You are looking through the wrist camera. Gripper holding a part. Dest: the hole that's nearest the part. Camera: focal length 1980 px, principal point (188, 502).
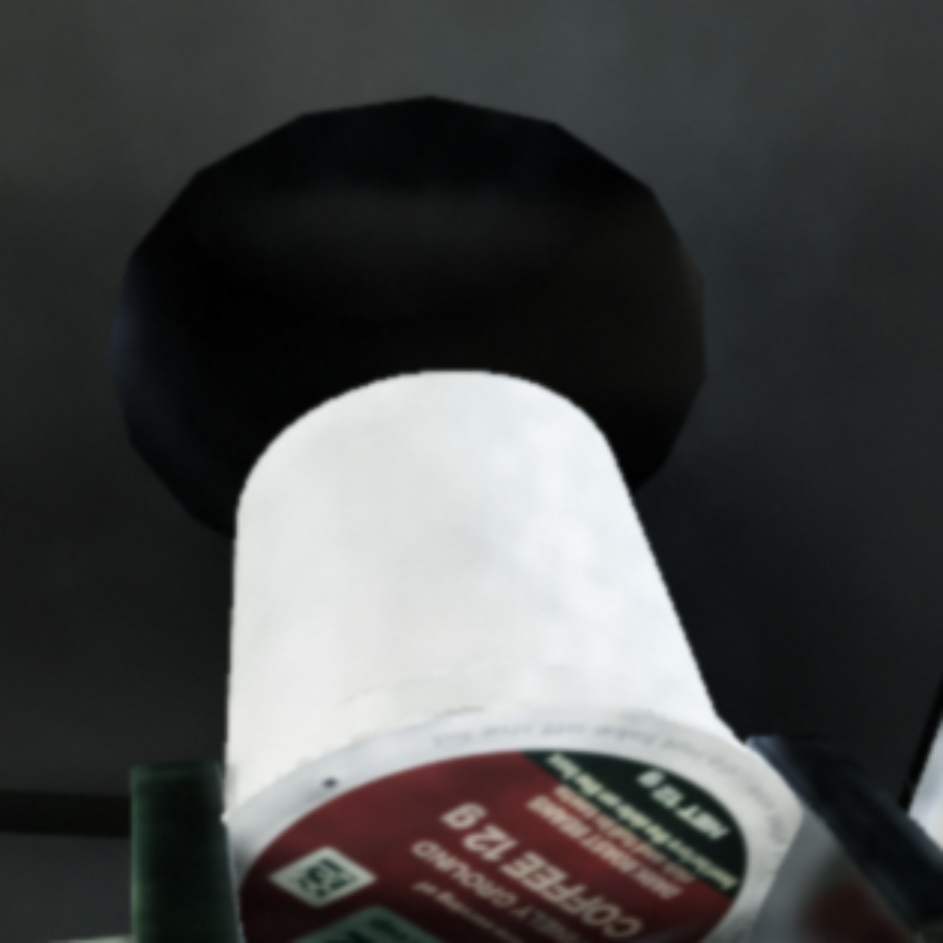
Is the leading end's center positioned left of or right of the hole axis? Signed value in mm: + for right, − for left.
0.9
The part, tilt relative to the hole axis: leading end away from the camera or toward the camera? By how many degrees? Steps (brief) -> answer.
Leading end at (423, 494)
30 mm back along its center line: (465, 748)
If it were straight, that would be at (439, 721)
The difference has a component of 30.9 px away from the camera
At about 8.05 px/mm, that's 30.9 / 8.05 = 3.8 mm
Its rear end leans asin(3.8 / 30) = 7° that way, so its leading end points toward the camera
=> 7° toward
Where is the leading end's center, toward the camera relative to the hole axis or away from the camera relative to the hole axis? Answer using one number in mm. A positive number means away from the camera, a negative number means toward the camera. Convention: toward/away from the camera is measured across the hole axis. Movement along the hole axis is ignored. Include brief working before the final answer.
Leading end at (423, 494), hole at (404, 361)
Gap along the axis ≈ 4.3 mm
Pushed straight in, it lands at (421, 466)
Its miss has a component of 105.5 px away from the camera
Scale that way ≈ 8.24 px/mm
Offset = 105.5 / 8.24 = 12.8 mm
=> 12.8
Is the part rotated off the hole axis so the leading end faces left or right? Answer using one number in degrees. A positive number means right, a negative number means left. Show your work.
Leading end at (423, 494)
30 mm back along its center line: (465, 748)
If it were straight, that would be at (439, 721)
The difference has a component of 24.6 px right
At about 11.78 px/mm, that's 24.6 / 11.78 = 2.1 mm
Its rear end leans asin(2.1 / 30) = 4° that way, so its leading end points left
=> -4
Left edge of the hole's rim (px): (110, 383)
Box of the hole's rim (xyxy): [111, 98, 705, 582]
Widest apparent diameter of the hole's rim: 598 px
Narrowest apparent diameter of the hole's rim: 481 px
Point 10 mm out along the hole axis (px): (409, 427)
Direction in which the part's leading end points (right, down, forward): [-0.04, -0.73, 0.68]
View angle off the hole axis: 36°
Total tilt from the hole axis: 8°
